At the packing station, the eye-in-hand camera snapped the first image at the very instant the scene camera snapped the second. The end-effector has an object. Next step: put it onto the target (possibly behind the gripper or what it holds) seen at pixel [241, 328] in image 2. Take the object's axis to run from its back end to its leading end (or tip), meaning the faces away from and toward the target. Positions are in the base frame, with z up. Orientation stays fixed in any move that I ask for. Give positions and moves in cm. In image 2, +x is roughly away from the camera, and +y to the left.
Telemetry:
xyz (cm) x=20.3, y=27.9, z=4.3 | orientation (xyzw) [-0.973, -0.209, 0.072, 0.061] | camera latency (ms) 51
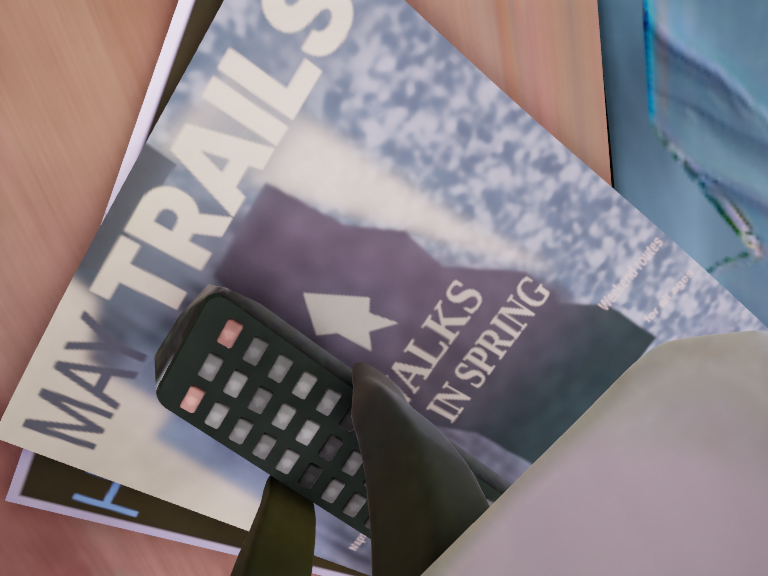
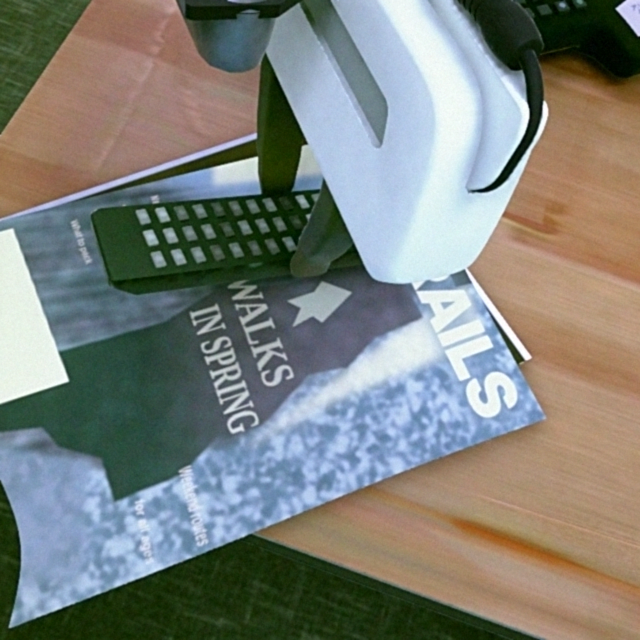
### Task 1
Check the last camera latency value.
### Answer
51 ms

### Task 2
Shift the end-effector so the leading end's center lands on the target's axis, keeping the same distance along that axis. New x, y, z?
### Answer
x=16.7, y=28.3, z=4.3
